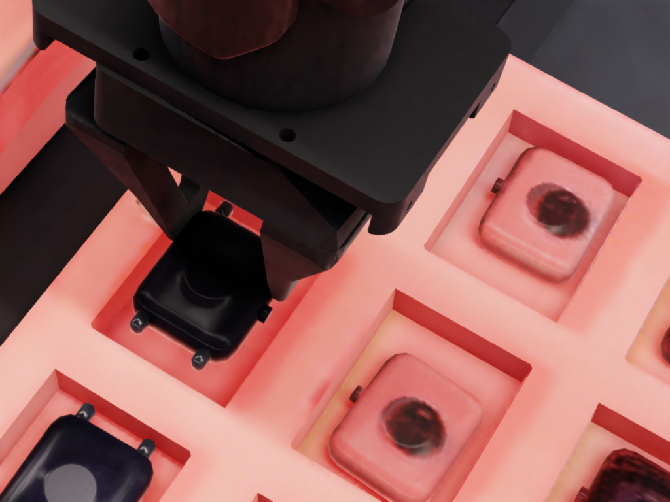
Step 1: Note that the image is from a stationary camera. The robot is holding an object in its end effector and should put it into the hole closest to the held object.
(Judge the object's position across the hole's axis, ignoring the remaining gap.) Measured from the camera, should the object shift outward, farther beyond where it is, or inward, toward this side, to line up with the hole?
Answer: Outward
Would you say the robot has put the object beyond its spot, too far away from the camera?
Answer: No
